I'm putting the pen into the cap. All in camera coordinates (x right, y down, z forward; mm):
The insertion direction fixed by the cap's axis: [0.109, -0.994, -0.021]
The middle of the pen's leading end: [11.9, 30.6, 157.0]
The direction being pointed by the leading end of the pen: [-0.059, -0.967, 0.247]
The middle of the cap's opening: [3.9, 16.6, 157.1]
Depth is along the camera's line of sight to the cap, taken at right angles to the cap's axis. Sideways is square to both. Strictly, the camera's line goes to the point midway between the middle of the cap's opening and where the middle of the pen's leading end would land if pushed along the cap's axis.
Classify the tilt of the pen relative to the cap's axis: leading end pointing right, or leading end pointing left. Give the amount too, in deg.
Left, 11 degrees

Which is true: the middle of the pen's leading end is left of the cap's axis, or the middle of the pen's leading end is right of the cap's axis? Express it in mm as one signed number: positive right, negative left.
10

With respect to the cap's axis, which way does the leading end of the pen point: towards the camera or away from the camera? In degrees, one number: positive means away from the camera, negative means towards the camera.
15
